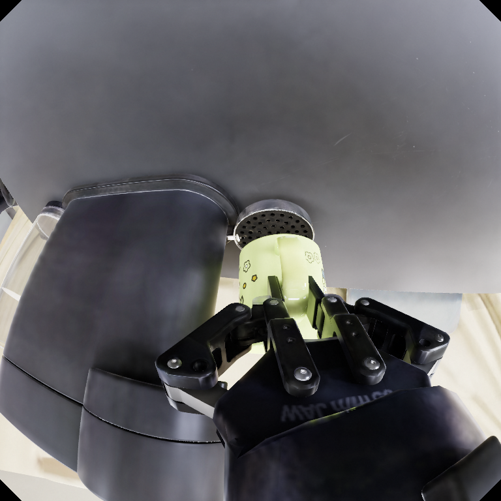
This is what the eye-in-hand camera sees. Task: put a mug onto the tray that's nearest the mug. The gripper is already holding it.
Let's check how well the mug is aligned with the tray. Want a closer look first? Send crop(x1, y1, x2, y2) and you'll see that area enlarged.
crop(200, 160, 390, 350)
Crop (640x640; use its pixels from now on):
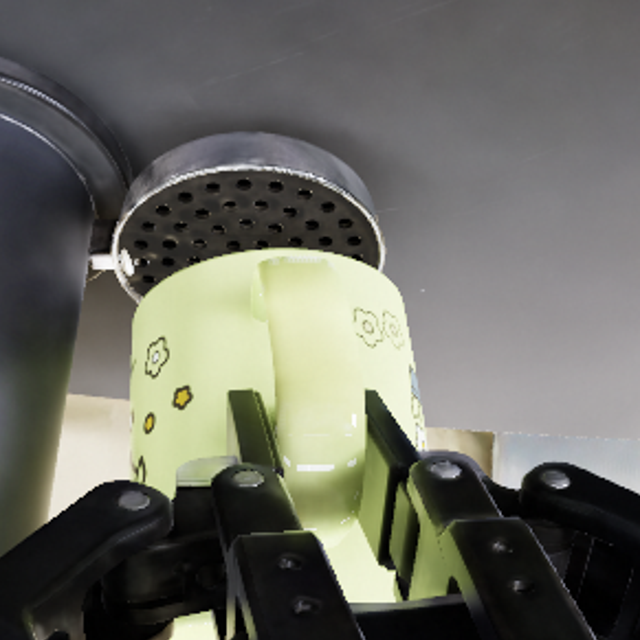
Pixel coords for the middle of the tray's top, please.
x=236, y=263
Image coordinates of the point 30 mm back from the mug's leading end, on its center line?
x=274, y=412
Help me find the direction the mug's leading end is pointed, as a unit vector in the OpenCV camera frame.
[0.00, -0.86, 0.51]
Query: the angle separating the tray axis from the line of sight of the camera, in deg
52°
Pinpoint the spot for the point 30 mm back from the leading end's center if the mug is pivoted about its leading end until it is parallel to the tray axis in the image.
x=267, y=409
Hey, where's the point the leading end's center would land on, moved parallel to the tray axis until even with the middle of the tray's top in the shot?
x=268, y=262
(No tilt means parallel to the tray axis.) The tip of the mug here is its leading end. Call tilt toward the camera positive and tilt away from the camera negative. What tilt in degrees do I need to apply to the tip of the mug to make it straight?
-4°
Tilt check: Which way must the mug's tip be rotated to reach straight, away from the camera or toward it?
The tip must be rotated 4° away from the camera.
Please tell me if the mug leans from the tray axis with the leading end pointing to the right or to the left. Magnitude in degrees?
left, 4°
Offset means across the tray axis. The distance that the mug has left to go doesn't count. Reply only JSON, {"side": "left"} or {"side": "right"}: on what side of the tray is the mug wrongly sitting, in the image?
{"side": "right"}
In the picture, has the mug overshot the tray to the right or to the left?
It has overshot to the right.
